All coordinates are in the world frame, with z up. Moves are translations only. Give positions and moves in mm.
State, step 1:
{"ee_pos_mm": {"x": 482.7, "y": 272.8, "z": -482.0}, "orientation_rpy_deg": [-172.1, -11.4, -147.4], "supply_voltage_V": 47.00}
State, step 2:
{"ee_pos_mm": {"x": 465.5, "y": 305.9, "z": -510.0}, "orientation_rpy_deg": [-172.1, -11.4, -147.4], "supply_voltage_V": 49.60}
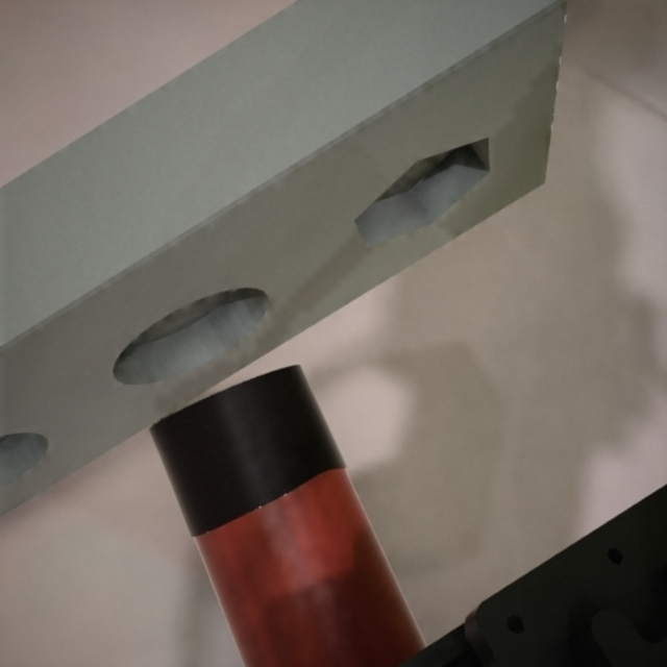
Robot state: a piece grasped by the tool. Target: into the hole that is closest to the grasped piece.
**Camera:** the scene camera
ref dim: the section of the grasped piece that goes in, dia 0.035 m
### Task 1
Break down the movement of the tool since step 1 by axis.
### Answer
{"x": -17.2, "y": 33.1, "z": -28.0}
